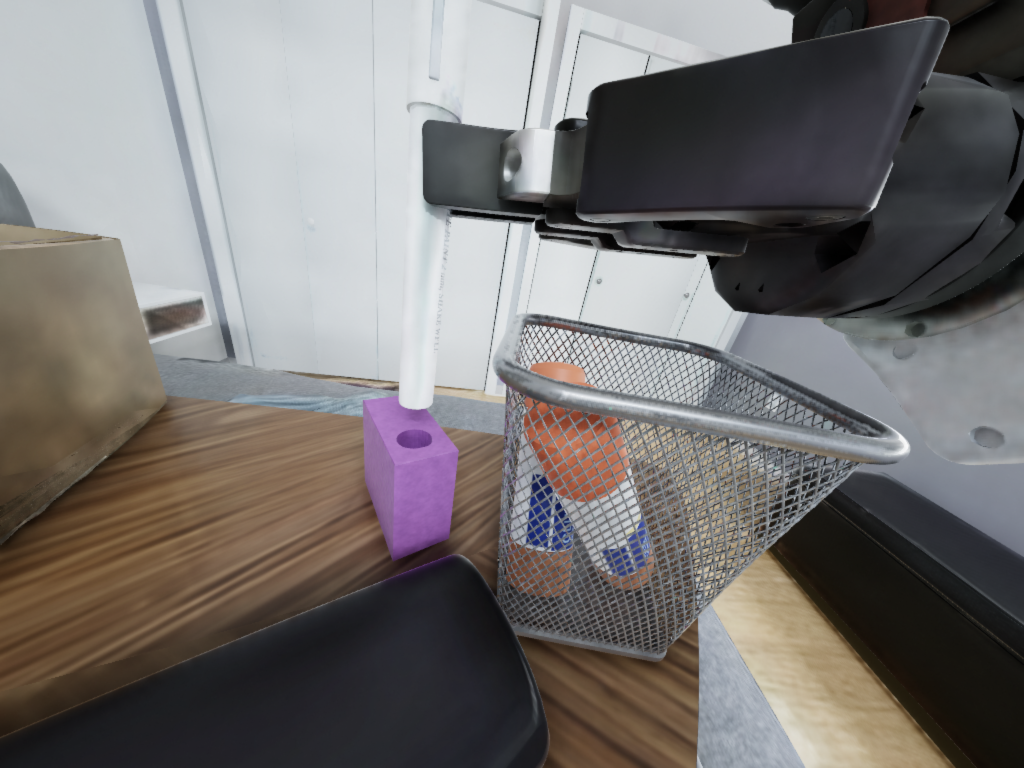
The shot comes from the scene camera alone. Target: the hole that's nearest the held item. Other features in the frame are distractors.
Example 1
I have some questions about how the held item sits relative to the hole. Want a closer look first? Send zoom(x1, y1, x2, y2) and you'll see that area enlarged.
zoom(320, 270, 540, 490)
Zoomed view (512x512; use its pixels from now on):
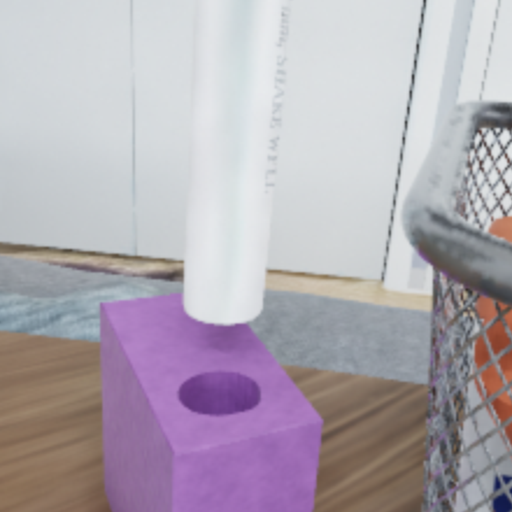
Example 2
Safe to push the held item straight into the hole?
Not yet. Swing the held item's rear end 3 degrees towards the camera, pivoting on its lower end. Shift the held item 1.6 mm towards the camera. Then slide it straight in.
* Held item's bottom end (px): (223, 310)
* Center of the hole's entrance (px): (221, 392)
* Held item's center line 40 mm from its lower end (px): (237, 87)
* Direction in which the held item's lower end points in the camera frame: [-0.16, 0.93, 0.33]
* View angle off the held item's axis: 66 degrees
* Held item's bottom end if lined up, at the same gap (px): (224, 314)
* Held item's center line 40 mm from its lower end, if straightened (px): (233, 89)
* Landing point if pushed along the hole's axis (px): (219, 387)
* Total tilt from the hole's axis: 3 degrees
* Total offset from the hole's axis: 1.7 mm
